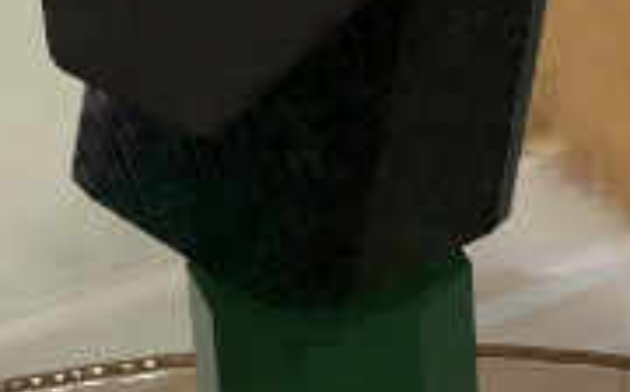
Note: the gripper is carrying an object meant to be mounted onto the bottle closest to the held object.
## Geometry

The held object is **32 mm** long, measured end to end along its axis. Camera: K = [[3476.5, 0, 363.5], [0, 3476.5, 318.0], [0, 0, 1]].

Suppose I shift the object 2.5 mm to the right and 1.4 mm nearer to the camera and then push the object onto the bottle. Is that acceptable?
No. Swing the object's tail end 12 degrees to the left and 4 degrees further from the camera, pivoting on its leading end. Then make that move, and push it straight on.
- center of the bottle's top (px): (327, 263)
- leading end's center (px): (291, 188)
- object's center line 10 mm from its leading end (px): (309, 83)
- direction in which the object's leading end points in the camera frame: [-0.15, 0.83, 0.54]
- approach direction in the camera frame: [0.06, 0.86, 0.50]
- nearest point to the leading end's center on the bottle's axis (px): (322, 193)
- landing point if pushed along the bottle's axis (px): (297, 257)
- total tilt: 13 degrees
